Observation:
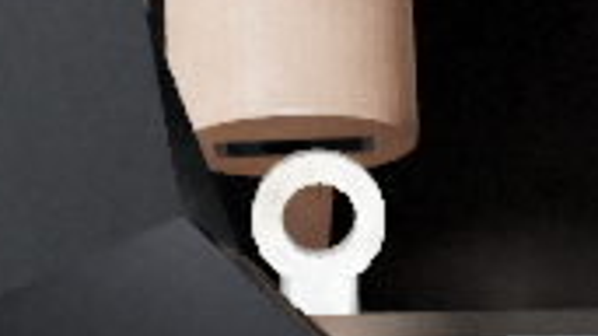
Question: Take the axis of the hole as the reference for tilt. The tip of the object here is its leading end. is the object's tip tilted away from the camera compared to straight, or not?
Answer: no
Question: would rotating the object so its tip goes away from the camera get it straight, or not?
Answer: yes
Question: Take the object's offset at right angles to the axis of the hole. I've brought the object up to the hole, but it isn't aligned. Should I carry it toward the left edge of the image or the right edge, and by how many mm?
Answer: The left edge, 2.2 mm
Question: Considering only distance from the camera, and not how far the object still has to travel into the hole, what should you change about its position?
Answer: Move it farther from the camera
